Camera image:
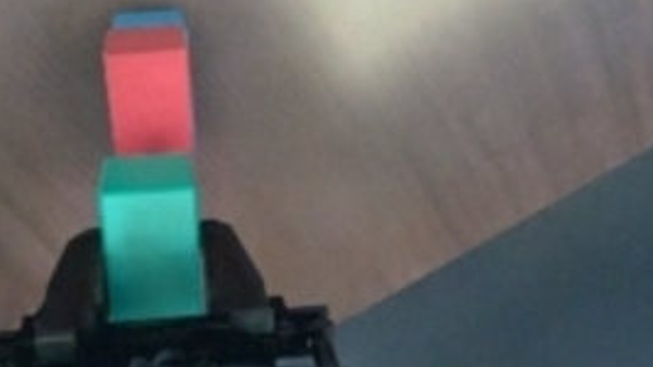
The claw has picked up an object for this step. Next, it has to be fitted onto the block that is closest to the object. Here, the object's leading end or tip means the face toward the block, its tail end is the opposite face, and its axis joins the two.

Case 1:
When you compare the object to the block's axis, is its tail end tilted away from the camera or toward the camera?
toward
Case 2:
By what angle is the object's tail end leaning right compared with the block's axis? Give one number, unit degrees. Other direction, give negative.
0
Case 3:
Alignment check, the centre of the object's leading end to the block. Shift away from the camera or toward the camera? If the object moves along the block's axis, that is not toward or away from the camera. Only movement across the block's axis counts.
toward
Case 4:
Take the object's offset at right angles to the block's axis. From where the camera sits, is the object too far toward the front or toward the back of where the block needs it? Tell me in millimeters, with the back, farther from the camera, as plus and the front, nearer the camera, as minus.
+30.7 mm
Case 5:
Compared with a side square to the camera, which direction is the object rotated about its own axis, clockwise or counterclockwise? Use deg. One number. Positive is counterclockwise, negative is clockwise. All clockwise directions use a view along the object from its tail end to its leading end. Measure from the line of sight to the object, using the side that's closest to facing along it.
+3
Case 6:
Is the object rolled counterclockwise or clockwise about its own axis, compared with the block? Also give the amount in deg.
0°
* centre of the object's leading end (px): [153, 230]
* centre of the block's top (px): [152, 131]
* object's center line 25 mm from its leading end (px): [153, 269]
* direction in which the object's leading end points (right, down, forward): [-0.08, -0.38, 0.92]
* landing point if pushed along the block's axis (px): [152, 204]
